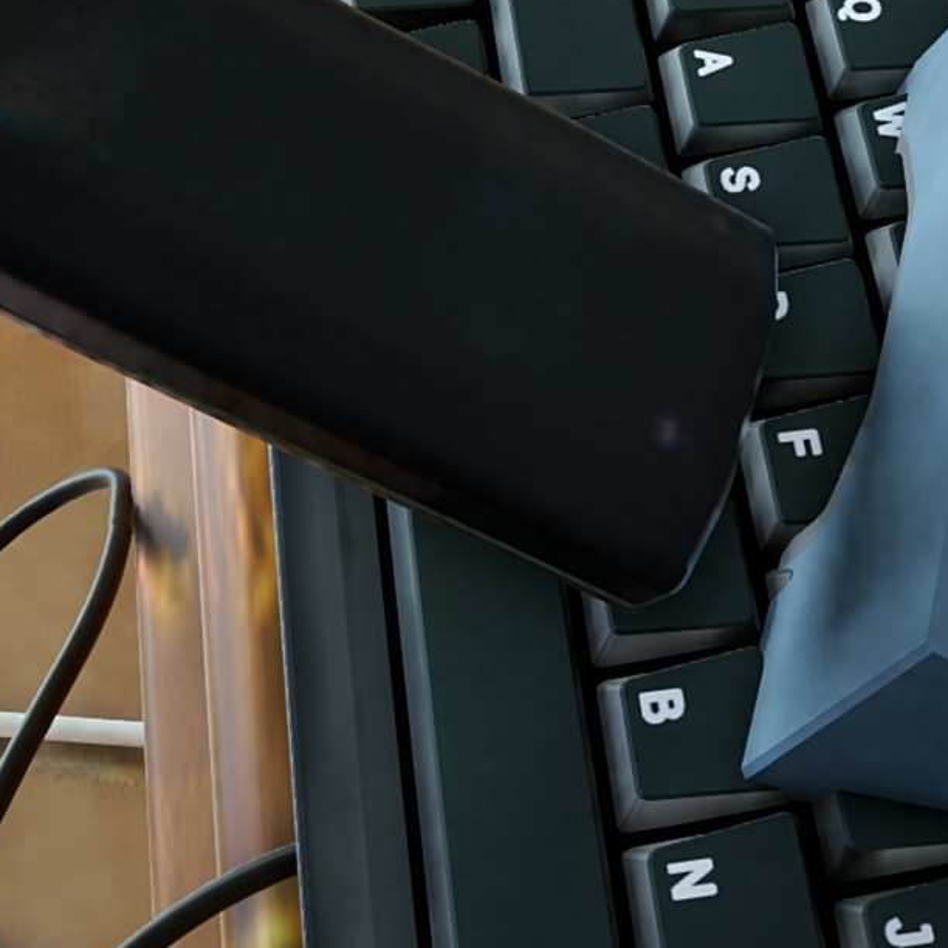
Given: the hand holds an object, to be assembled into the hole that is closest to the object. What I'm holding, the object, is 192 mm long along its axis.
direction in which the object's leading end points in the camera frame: [0.82, 0.47, 0.33]
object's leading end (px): [738, 407]
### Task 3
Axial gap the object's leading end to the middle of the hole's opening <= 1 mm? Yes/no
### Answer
no
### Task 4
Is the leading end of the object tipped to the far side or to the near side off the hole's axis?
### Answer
far side
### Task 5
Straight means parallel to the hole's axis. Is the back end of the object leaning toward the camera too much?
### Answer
Yes
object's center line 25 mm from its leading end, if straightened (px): [530, 305]
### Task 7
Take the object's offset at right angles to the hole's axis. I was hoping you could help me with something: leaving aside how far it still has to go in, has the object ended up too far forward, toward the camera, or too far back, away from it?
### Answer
forward
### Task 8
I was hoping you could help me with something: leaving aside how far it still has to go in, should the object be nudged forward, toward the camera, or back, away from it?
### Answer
back
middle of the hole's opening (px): [853, 322]
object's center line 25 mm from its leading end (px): [537, 298]
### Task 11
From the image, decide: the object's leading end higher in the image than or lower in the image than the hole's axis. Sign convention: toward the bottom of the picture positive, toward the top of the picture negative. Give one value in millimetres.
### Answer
14.0
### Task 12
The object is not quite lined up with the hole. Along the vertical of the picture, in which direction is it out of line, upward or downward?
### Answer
Downward
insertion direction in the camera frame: [0.85, 0.44, 0.28]
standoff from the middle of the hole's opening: 12.6 mm
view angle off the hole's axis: 72 deg
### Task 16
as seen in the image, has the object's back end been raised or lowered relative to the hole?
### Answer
it's been raised.
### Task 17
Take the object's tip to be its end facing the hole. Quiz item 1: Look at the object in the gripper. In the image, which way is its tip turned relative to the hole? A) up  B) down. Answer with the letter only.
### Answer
B
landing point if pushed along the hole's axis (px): [839, 456]
